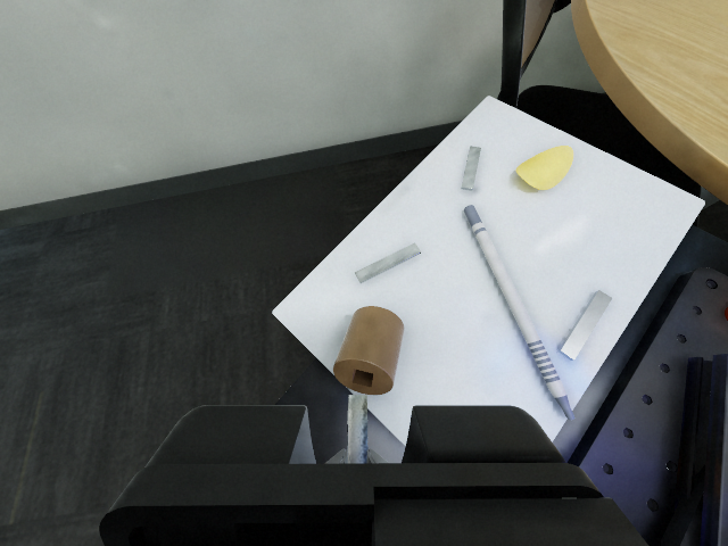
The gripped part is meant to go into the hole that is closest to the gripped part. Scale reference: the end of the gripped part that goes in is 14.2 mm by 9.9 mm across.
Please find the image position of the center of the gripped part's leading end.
[357, 399]
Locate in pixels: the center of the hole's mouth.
[362, 378]
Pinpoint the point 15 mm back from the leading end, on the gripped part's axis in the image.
[357, 429]
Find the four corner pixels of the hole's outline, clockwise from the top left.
[353, 368], [373, 373], [371, 387], [352, 382]
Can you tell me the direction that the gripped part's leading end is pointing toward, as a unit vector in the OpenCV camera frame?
[-0.01, -0.70, 0.71]
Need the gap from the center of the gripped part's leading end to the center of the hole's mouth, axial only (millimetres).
14.5
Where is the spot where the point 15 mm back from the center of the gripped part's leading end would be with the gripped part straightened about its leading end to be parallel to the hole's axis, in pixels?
[349, 427]
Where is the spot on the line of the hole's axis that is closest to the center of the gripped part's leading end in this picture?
[355, 401]
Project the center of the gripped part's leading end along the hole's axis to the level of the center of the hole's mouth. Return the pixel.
[363, 376]
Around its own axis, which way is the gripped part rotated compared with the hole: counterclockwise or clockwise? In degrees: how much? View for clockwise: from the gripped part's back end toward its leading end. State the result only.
0°
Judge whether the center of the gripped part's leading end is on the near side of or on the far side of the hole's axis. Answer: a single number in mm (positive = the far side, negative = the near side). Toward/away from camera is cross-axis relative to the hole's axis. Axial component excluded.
-2.6
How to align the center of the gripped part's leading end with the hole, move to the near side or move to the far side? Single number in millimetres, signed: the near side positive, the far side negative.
-2.6
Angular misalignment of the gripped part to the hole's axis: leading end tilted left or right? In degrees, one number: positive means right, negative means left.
-15
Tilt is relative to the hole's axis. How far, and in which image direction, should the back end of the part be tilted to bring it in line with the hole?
15° to the left
